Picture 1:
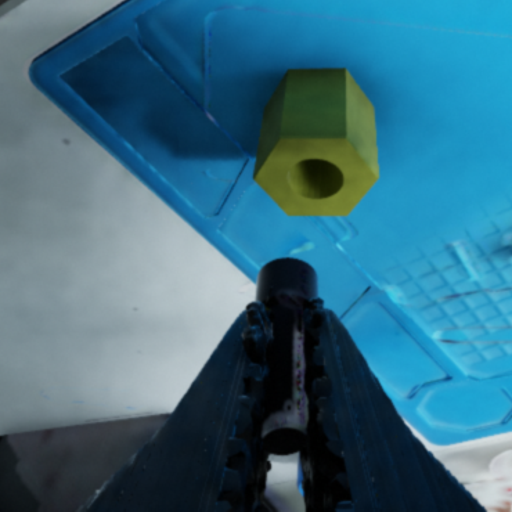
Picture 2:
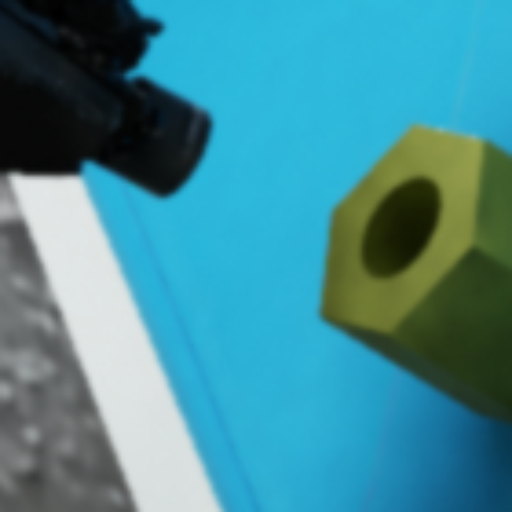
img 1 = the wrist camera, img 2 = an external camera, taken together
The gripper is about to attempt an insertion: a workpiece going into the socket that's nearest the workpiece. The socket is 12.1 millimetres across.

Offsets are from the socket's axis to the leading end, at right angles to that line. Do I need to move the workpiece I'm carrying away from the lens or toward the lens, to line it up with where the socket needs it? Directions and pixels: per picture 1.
I need to move it away from the lens.
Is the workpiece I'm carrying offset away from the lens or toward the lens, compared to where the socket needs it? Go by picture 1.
It's offset toward the lens.
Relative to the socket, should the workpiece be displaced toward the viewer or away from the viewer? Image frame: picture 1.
Away from the viewer
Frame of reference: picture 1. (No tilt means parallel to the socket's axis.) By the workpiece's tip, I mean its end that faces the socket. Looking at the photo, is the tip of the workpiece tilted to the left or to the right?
To the left.
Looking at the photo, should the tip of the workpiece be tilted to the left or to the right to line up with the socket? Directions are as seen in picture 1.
To the right.
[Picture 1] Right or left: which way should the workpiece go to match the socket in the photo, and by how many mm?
Right, 4 mm
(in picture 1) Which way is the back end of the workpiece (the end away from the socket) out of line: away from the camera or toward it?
Toward it
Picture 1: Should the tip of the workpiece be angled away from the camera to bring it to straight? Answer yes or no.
no
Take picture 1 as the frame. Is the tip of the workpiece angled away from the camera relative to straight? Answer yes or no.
yes
